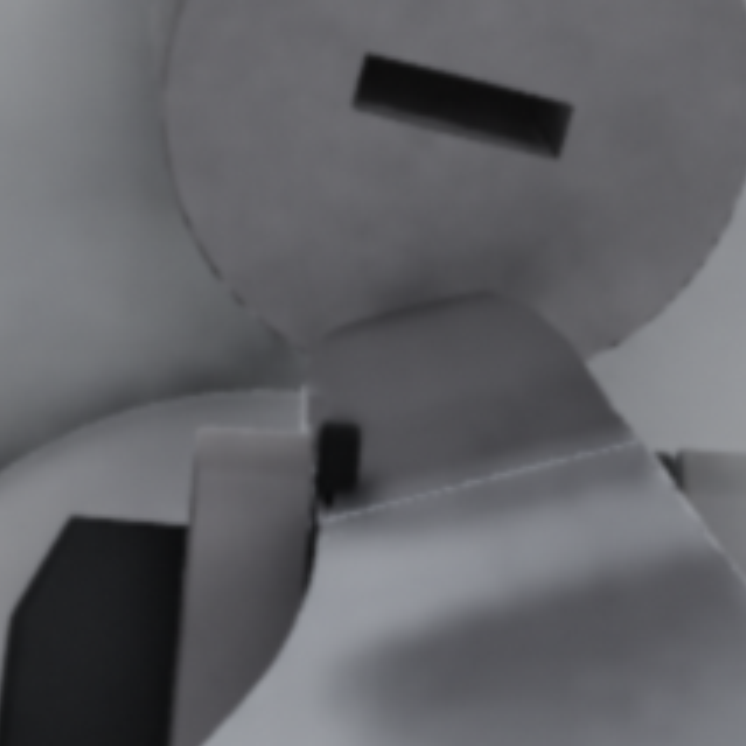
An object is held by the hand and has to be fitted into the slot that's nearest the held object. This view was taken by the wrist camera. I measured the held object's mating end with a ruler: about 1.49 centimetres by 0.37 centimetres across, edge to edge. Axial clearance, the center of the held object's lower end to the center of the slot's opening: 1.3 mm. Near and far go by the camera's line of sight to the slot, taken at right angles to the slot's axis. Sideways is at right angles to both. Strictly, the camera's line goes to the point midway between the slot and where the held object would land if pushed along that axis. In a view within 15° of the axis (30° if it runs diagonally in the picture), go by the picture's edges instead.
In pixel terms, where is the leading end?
(413, 329)
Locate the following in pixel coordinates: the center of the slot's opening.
(462, 107)
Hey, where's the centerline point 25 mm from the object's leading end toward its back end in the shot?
(421, 355)
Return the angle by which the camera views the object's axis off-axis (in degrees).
4
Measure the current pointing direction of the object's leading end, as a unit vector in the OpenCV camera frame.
[0.01, -0.01, 1.00]
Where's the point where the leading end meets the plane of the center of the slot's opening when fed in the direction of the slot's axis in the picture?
(411, 324)
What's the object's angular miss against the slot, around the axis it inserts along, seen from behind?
29 degrees counterclockwise
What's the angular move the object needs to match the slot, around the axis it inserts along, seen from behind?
29 degrees clockwise
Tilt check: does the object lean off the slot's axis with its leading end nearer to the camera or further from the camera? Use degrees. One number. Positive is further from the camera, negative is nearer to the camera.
+14
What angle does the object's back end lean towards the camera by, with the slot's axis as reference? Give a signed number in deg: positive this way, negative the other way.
+14
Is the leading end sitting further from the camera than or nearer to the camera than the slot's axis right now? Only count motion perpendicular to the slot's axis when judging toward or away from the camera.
Further
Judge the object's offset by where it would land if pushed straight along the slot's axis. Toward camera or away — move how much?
14 mm toward the camera.
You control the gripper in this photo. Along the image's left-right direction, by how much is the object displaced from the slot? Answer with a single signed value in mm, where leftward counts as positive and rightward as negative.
+9 mm
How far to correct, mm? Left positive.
-9 mm
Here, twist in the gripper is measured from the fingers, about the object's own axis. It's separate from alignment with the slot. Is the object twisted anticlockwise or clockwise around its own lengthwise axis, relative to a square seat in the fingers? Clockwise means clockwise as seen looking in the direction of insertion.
Anticlockwise
